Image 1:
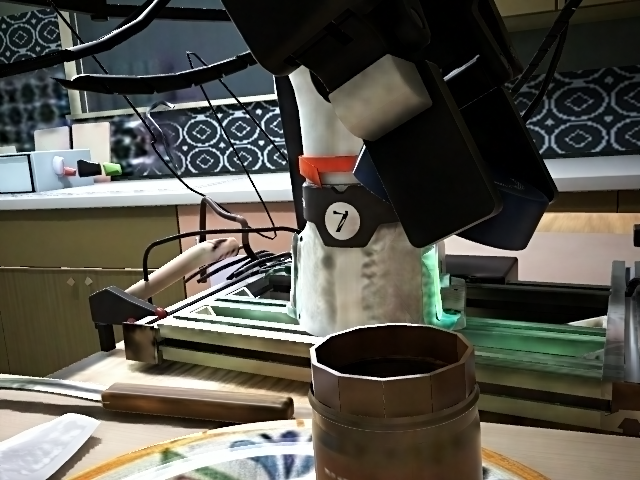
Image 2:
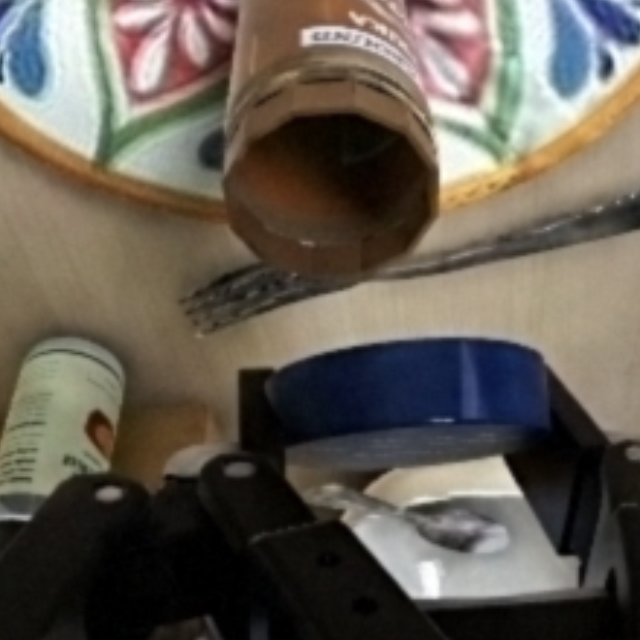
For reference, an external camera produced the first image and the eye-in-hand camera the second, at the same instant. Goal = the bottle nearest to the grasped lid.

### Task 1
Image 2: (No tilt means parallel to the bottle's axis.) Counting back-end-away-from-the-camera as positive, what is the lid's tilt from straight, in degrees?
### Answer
27 degrees
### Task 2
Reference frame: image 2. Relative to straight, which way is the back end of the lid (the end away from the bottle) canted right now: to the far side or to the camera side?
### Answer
Far side
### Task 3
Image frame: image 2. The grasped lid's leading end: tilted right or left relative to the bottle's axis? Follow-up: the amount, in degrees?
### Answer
1 deg left
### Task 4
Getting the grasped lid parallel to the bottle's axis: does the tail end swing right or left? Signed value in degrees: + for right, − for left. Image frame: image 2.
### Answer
-1
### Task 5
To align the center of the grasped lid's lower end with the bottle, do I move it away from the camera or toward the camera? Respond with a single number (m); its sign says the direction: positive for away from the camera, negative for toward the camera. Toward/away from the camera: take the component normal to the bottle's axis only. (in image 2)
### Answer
-0.012
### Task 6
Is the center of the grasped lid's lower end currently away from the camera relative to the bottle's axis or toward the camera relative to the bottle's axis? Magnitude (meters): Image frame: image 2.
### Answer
0.012 m away
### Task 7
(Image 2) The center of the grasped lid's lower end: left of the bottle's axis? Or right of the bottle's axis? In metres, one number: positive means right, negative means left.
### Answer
0.012
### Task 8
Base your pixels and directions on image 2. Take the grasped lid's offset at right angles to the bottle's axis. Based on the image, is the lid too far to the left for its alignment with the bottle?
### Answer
No
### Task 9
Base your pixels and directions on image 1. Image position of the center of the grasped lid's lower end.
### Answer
(438, 205)
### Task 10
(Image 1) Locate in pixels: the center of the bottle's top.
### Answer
(389, 346)
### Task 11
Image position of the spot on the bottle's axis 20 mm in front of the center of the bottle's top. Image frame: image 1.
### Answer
(386, 275)
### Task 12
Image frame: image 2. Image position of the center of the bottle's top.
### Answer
(331, 200)
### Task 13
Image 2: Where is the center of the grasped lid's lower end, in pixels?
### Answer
(405, 376)
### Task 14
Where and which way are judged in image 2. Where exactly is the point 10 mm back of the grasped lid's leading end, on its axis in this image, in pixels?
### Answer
(409, 431)
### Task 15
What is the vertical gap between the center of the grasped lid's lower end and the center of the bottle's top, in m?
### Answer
0.037
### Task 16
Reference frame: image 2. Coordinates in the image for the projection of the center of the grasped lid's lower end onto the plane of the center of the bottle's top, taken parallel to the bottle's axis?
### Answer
(391, 240)
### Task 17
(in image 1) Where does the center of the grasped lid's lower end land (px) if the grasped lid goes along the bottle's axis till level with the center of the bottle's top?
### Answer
(442, 336)
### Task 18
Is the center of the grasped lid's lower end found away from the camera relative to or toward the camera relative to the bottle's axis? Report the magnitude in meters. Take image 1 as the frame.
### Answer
0.008 m away
